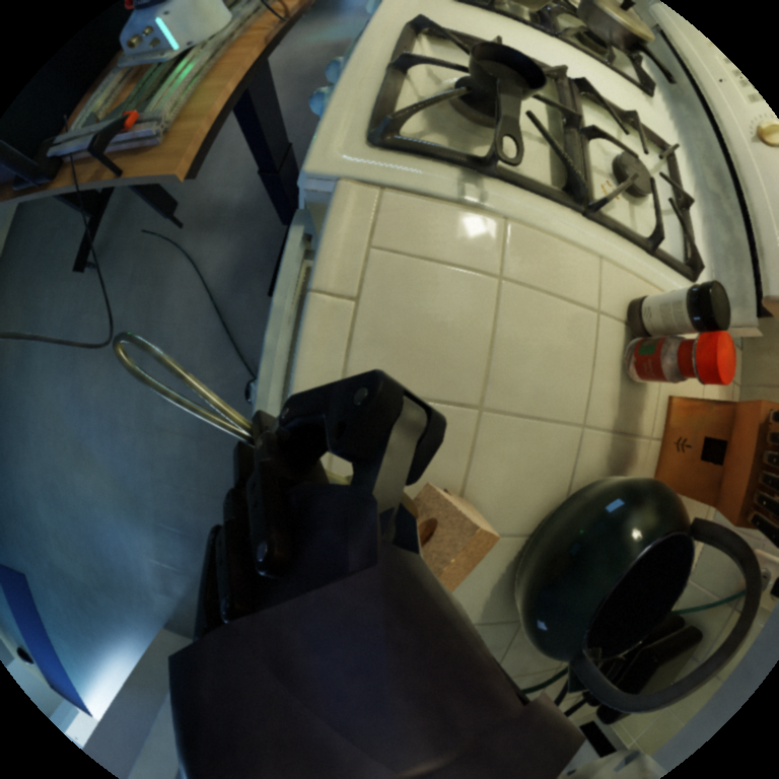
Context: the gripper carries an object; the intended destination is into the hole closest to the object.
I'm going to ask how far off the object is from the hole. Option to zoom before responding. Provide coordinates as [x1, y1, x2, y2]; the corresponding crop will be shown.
[310, 470, 470, 630]
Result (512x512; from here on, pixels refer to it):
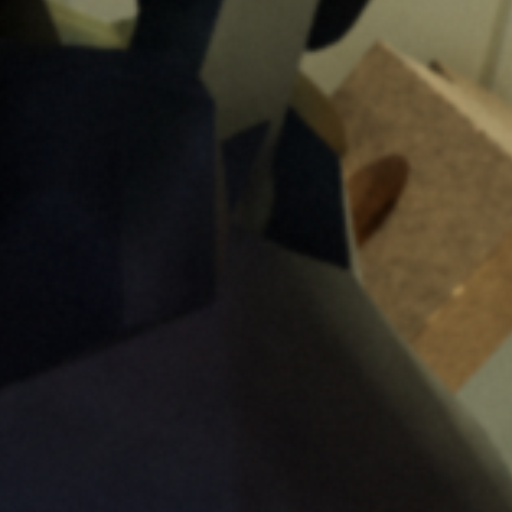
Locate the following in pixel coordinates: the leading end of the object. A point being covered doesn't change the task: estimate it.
(338, 171)
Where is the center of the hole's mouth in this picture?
(348, 217)
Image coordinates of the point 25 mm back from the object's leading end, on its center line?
(238, 124)
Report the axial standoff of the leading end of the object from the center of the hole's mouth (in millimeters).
5.5
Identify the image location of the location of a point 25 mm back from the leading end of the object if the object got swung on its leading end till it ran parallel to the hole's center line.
(264, 141)
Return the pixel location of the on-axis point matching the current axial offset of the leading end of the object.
(333, 212)
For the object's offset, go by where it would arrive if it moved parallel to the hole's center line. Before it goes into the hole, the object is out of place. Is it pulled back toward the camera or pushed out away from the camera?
Pushed out
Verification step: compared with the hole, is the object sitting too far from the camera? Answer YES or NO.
YES
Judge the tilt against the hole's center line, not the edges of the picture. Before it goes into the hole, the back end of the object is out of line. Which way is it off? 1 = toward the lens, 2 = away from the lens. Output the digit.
2
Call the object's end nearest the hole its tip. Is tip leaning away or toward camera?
toward
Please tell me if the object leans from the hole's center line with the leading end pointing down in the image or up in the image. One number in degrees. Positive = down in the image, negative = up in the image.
3
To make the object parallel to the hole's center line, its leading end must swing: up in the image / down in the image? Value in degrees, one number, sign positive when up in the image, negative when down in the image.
3
